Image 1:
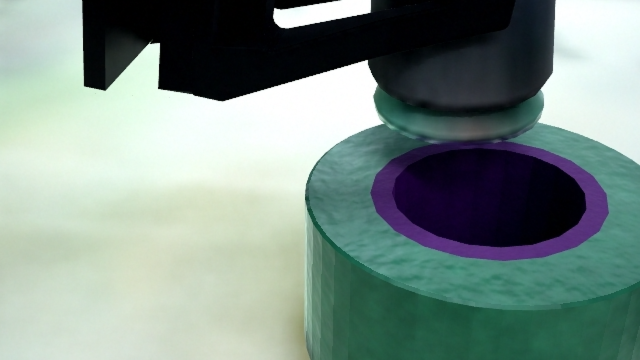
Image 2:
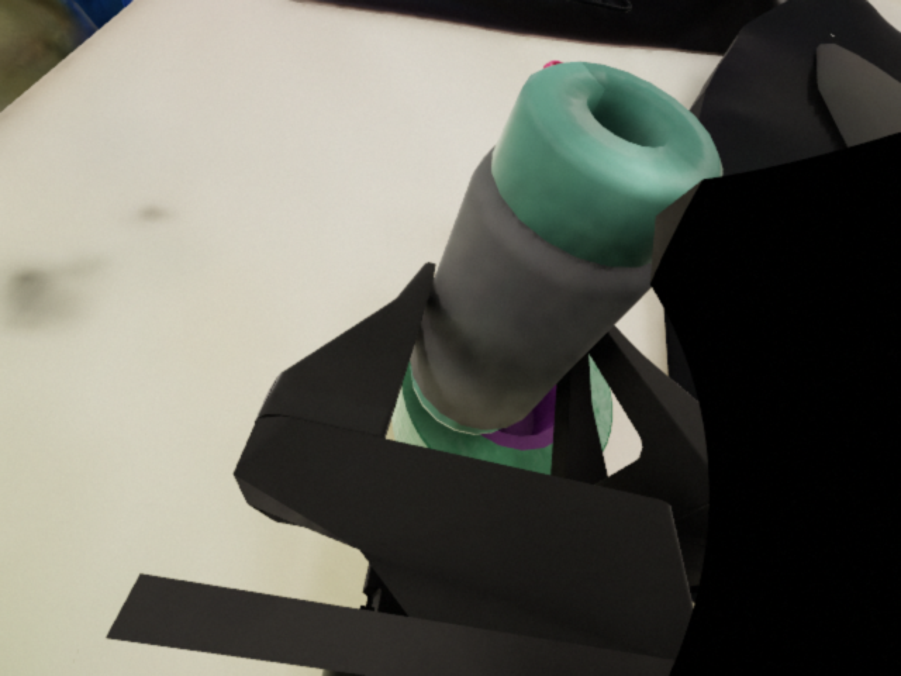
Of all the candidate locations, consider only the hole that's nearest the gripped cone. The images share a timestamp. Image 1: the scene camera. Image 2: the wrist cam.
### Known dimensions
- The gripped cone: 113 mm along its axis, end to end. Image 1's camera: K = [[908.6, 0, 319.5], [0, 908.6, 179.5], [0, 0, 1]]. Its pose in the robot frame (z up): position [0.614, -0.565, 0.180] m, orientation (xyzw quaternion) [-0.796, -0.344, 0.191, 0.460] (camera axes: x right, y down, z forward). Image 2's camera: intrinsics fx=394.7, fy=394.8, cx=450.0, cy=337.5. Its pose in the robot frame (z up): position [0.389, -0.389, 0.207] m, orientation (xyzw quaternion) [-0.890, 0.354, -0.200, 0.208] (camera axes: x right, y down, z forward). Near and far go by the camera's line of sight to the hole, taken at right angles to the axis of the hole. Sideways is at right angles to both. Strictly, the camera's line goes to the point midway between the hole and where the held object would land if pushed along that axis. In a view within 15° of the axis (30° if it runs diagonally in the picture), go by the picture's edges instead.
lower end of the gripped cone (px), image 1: [457, 107]
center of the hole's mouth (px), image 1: [488, 193]
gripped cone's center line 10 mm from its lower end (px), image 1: [460, 76]
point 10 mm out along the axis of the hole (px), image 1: [492, 162]
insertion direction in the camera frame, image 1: [-0.01, 0.86, 0.50]
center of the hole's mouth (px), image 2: [511, 379]
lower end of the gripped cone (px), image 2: [468, 376]
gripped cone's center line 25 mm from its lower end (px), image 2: [485, 348]
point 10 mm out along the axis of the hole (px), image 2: [518, 369]
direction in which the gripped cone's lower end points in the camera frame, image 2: [-0.21, 0.49, 0.84]
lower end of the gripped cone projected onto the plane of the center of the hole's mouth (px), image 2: [460, 390]
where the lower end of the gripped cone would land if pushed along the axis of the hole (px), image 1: [453, 150]

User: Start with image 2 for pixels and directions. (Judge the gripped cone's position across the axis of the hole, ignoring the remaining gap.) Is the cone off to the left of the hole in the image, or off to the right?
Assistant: It's off to the left.

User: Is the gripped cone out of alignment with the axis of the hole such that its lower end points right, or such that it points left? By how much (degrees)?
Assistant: 1 deg left

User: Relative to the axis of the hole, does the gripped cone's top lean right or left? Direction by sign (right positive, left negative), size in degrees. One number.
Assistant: 1

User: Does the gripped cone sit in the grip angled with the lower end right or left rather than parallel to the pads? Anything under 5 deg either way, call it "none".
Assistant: none

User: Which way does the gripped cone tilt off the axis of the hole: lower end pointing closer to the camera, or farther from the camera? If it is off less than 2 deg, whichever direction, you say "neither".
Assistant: neither

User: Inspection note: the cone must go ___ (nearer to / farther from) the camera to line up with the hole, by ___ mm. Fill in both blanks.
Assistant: Farther from, 20 mm

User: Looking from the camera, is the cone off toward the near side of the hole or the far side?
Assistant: Near side
